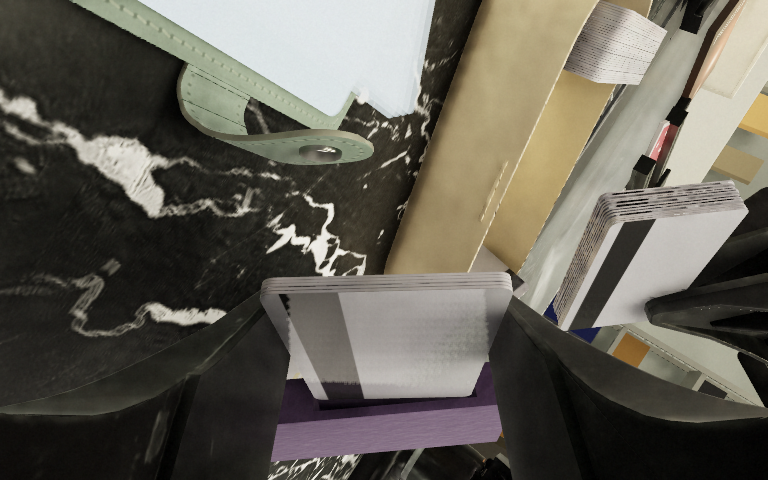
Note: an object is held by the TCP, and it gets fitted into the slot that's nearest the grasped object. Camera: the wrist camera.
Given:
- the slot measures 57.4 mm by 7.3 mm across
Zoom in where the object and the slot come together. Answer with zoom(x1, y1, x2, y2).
zoom(280, 170, 590, 480)
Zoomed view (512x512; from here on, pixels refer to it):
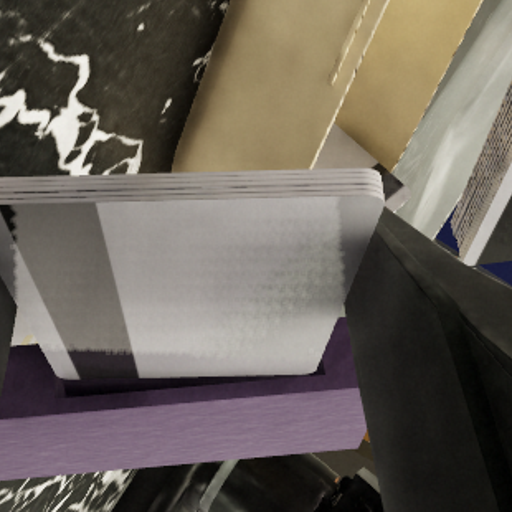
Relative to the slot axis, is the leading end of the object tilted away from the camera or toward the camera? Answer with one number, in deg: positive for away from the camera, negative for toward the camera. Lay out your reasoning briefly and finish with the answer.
If it were straight, the object would be seen about 21° from end-on
It's seen about 15° from end-on
Its back end leans 21 - 15 = 6° toward the camera, so its leading end points away from the camera
Answer: 6
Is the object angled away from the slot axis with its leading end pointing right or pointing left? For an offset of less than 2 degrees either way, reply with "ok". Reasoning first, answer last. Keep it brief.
Leading end at (186, 367)
50 mm back along its center line: (180, 284)
If it were straight, that would be at (181, 254)
The difference has a component of 1.6 px left
At about 6.07 px/mm, that's 1.6 / 6.07 = 0.3 mm
Its back end leans asin(0.3 / 50) = 0° that way
Answer: ok
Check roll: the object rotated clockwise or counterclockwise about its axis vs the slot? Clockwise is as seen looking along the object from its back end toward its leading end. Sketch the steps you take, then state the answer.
Across its leading end, its midline runs from (62, 370) to (310, 364)
Matched to the slot, that would run from (62, 379) to (309, 356)
So it's rolled about 4° clockwise
Answer: clockwise
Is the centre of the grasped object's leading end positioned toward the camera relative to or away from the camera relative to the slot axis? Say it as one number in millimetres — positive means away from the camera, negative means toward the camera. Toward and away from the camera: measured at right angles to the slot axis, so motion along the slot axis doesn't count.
-0.1
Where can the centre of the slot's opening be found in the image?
(189, 369)
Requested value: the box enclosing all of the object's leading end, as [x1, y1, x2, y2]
[61, 355, 311, 379]
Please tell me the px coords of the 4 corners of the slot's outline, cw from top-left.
(55, 365), (319, 341), (325, 374), (55, 398)
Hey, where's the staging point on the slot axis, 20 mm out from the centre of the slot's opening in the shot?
(187, 331)
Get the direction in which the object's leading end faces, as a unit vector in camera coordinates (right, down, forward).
[0.03, 0.52, 0.85]
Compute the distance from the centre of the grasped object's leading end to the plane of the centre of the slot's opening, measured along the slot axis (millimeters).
1.5
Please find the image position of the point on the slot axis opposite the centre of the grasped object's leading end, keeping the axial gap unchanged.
(189, 367)
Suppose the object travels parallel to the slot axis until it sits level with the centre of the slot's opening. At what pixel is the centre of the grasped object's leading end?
(186, 370)
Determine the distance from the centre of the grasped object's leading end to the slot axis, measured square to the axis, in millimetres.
0.6
